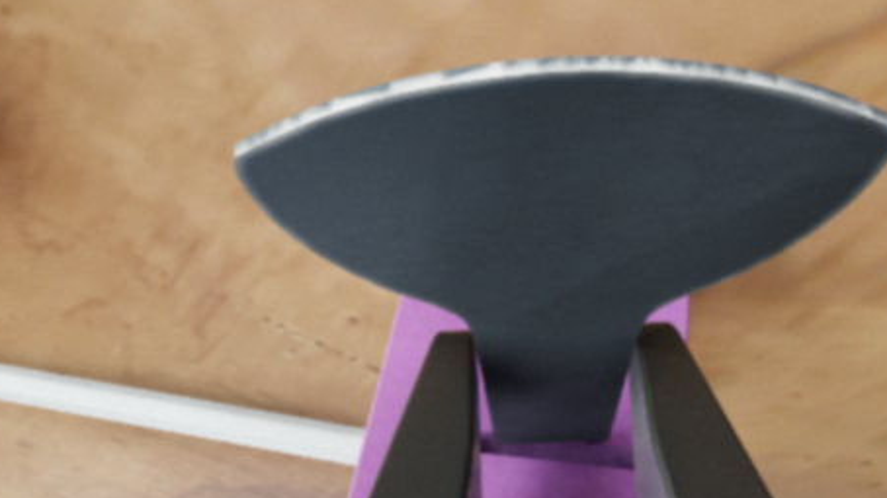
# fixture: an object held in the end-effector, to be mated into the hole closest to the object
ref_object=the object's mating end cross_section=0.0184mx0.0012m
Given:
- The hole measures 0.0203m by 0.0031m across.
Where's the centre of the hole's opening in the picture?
(554, 450)

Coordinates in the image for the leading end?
(551, 438)

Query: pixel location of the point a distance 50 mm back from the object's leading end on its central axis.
(559, 238)

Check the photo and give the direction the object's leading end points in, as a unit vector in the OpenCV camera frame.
[0.05, 0.46, 0.89]

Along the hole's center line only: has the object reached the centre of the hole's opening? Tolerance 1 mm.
yes

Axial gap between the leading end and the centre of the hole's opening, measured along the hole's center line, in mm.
0.2 mm

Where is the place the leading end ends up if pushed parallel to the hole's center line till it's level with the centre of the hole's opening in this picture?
(551, 439)

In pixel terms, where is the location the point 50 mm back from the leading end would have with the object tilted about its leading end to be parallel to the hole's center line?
(550, 140)

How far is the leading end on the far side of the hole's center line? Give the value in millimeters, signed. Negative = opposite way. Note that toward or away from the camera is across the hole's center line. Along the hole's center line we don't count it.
+1.6

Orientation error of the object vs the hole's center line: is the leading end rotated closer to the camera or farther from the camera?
farther

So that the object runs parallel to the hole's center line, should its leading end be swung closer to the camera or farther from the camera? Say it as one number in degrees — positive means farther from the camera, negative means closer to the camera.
-12

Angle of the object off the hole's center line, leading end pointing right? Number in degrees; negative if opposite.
-1

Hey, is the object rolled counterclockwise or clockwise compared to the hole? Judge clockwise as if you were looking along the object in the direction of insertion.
counterclockwise

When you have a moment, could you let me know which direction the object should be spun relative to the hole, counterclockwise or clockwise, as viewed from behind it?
Clockwise
